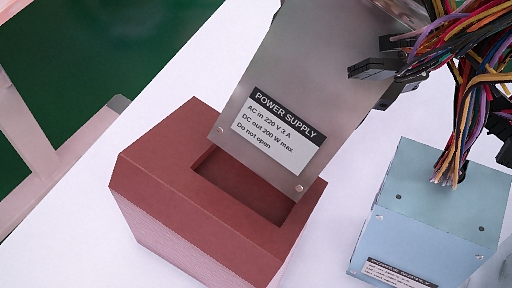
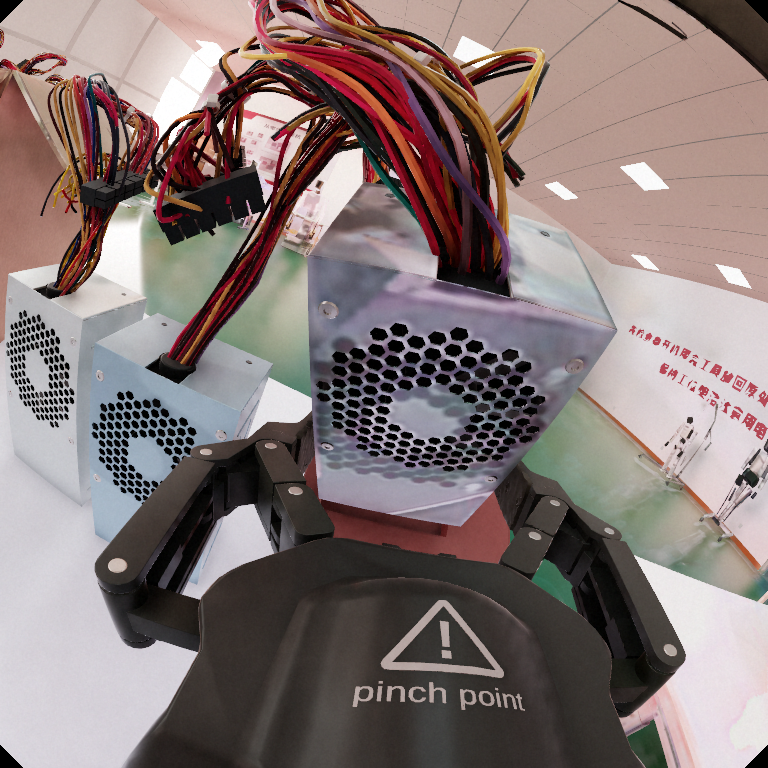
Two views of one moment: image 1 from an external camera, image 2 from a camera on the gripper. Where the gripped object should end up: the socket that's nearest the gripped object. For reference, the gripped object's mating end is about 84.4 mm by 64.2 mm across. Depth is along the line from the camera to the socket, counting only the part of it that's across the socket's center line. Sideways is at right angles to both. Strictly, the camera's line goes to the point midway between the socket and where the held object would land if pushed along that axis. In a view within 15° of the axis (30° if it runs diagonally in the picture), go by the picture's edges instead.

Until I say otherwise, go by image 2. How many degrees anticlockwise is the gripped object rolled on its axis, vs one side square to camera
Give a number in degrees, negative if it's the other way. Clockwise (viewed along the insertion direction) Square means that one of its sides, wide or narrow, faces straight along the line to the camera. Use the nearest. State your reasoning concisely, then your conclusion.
Across its leading end, its midline runs from [332, 452] to [463, 478]
Square to the camera, that would run from [335, 444] to [462, 487]
So it's rolled about 8° anticlockwise
Answer: 8
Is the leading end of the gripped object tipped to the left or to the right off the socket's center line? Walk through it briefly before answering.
Leading end at [398, 466]
50 mm back along its center line: [414, 420]
If it were straight, that would be at [421, 417]
The difference has a component of 5.1 px to the left
At about 2.0 px/mm, that's 5.1 / 2.0 = 2.6 mm
Its rear end leans asin(2.6 / 50) = 3° that way, so its leading end points to the right
Answer: right
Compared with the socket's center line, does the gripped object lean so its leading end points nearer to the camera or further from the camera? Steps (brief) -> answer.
Leading end at [398, 466]
50 mm back along its center line: [414, 420]
If it were straight, that would be at [421, 417]
The difference has a component of 5.4 px nearer to the camera
At about 1.52 px/mm, that's 5.4 / 1.52 = 3.6 mm
Its rear end leans asin(3.6 / 50) = 4° that way, so its leading end points further from the camera
Answer: further
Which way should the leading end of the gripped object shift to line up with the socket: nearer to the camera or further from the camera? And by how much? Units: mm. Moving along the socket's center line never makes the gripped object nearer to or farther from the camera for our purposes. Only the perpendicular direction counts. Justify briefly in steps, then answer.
Image 2: leading end at [398, 466], socket at [391, 480]
Image 1: leading end at [266, 151], socket at [251, 176]
Let g be the gap along the axis, d the offset away from image 2's camera, and s the offset to the right in image 2
s ≈ 0.4 mm
In image 2 it looks 9.7 mm out along the axis: 0.5 g + 0.86 d = 9.7
In image 1 it looks 23.2 mm out along the axis: 0.77 g - 0.61 d + 0.21 s = 23.2
Solving: g = 26.7 mm, d = -4.2 mm
Answer: further, 4.2 mm
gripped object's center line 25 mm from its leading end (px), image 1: [281, 129]
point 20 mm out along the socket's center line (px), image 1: [260, 159]
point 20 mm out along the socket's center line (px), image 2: [398, 466]
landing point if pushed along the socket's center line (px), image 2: [389, 485]
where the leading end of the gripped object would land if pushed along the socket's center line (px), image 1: [253, 174]
